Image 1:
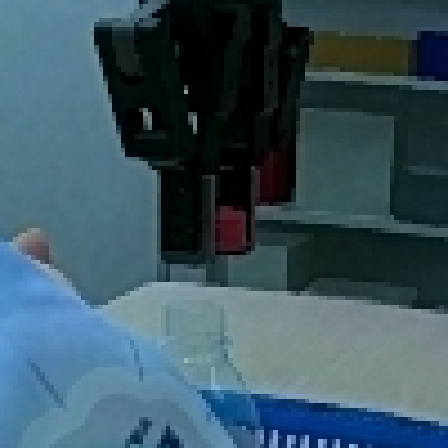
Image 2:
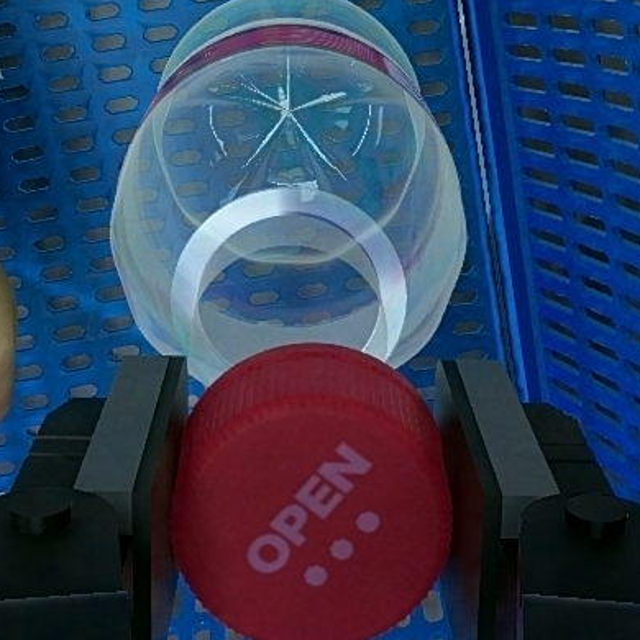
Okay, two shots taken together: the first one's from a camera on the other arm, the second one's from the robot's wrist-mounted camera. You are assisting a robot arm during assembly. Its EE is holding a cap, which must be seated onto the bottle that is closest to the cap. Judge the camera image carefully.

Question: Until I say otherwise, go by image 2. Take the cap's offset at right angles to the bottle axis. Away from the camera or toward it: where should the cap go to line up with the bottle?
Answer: Toward it

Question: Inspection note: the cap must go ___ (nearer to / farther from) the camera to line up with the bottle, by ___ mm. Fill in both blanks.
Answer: Nearer to, 5 mm
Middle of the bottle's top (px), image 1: [194, 339]
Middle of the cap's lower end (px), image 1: [210, 245]
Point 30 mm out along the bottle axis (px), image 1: [195, 270]
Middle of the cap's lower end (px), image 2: [310, 467]
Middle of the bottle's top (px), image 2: [289, 303]
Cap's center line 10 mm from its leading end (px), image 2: [311, 509]
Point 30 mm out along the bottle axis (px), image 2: [289, 385]
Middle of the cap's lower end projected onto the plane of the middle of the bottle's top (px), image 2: [306, 339]
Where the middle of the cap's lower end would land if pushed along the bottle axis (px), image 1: [208, 340]
